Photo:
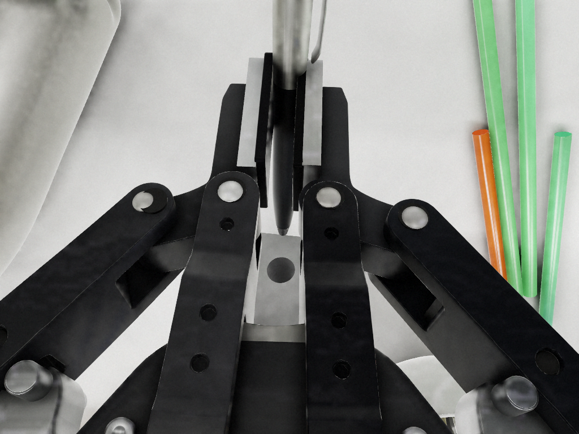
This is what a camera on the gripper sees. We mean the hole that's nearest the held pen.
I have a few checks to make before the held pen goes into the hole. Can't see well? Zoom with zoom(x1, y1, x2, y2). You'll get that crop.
zoom(180, 190, 330, 340)
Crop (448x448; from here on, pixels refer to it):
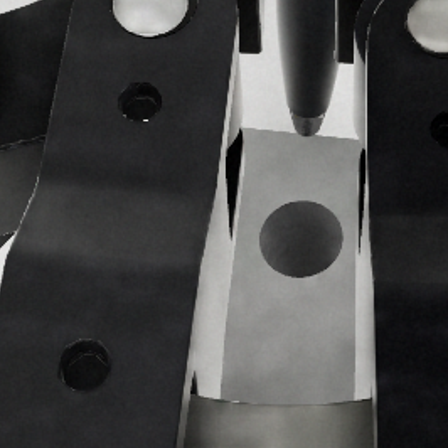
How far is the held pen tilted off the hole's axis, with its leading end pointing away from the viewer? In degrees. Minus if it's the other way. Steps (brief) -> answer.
If it were straight, the held pen would be seen about 29° from end-on
It's seen about 33° from end-on
Its tail end leans 33 - 29 = 4° away from the viewer, so its leading end points toward the viewer
Answer: -4
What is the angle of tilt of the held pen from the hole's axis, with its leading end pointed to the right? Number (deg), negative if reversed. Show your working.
Leading end at (307, 128)
20 mm back along its center line: (310, 39)
If it were straight, that would be at (293, 50)
The difference has a component of 19.0 px to the right
At about 8.09 px/mm, that's 19.0 / 8.09 = 2.3 mm
Its tail end leans asin(2.3 / 20) = 7° that way, so its leading end points to the left
Answer: -7
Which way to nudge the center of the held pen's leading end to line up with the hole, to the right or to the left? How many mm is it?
Left, 3.8 mm
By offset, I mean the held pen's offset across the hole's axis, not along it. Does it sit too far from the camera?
Yes.
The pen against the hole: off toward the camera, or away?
away
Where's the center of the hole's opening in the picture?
(301, 238)
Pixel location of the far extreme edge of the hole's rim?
(294, 201)
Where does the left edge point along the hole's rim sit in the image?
(259, 246)
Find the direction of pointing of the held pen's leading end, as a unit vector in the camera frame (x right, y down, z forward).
[-0.03, 0.57, 0.82]
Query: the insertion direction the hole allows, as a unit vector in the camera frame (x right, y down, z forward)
[0.07, 0.51, 0.86]
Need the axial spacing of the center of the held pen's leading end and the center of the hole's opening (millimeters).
22.0 mm
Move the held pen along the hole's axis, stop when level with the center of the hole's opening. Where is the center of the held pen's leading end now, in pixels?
(319, 199)
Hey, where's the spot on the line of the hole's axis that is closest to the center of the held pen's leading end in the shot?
(286, 170)
